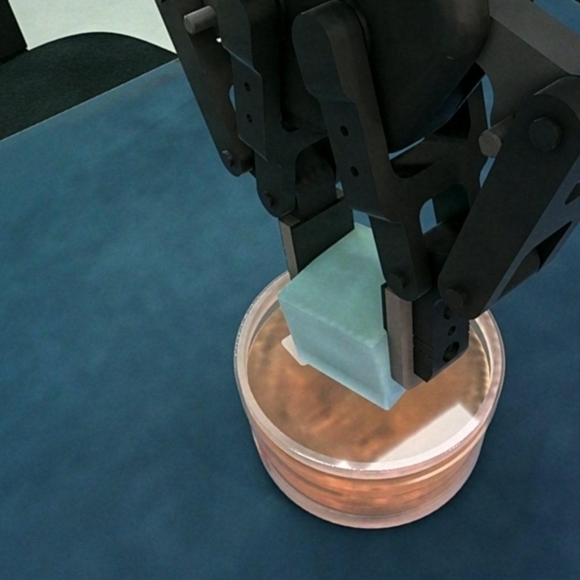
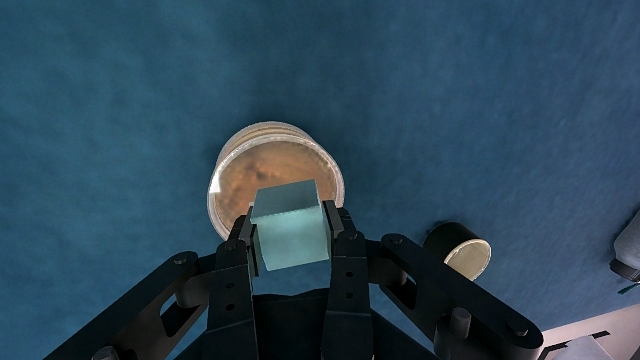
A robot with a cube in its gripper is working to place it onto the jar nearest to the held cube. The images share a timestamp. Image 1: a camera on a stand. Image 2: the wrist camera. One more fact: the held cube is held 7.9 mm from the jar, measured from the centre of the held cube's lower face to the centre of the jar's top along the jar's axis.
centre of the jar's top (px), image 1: (366, 345)
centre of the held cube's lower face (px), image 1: (377, 345)
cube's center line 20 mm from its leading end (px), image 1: (367, 302)
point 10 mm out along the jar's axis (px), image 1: (366, 328)
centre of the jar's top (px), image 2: (280, 202)
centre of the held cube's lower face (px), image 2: (292, 208)
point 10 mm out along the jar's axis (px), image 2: (282, 210)
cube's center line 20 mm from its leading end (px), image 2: (292, 227)
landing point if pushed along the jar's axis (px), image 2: (289, 202)
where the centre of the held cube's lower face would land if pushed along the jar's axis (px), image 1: (377, 358)

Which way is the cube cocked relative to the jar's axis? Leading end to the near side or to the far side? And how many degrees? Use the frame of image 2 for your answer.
1° to the near side

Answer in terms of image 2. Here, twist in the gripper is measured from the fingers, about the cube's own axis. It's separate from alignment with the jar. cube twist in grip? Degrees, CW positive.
-8°

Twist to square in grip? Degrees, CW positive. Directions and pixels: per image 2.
+8°

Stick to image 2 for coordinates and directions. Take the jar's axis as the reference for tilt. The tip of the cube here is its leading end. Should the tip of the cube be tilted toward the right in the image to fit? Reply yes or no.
no

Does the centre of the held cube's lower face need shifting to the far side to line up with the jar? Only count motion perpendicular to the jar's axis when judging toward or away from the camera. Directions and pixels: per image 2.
no

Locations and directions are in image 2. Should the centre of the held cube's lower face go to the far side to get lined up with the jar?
no
